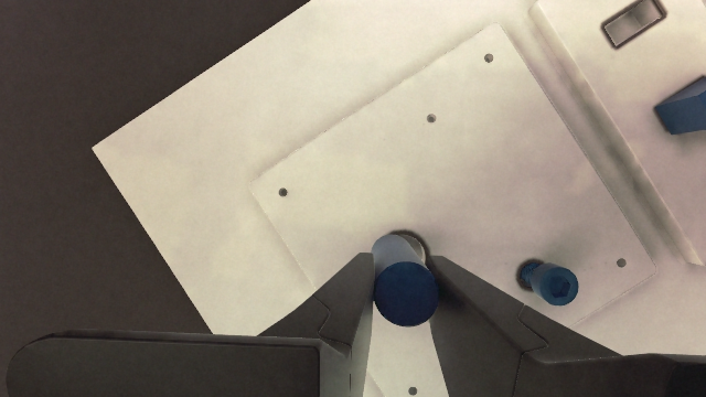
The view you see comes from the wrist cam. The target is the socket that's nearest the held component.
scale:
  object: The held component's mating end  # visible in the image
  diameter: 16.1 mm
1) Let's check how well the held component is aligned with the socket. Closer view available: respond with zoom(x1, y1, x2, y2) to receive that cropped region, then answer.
zoom(310, 180, 430, 300)
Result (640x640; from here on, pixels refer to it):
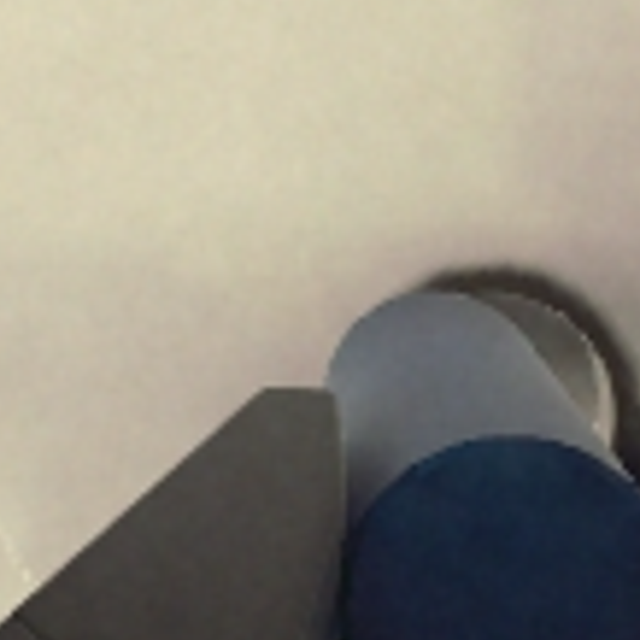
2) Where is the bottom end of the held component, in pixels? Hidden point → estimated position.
[435, 404]
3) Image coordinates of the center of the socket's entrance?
[488, 419]
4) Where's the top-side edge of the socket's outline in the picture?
[488, 291]
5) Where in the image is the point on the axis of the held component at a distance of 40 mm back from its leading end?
[495, 558]
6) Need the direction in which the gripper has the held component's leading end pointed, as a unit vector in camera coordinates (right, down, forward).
[0.03, -0.04, 1.00]
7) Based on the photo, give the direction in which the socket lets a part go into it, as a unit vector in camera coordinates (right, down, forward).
[0.02, -0.03, 1.00]
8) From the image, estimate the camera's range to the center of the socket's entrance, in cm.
14.4 cm
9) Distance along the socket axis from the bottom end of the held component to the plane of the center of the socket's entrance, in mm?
Hard to tell from nearly end-on: about 0 to 7 mm. A side view would help.
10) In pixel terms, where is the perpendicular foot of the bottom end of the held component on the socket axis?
[493, 428]
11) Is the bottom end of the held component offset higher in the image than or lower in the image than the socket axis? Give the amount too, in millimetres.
Higher, 1.6 mm
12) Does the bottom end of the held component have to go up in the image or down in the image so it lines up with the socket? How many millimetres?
Down, 1.6 mm
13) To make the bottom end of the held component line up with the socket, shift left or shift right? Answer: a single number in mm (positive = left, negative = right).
-4.0
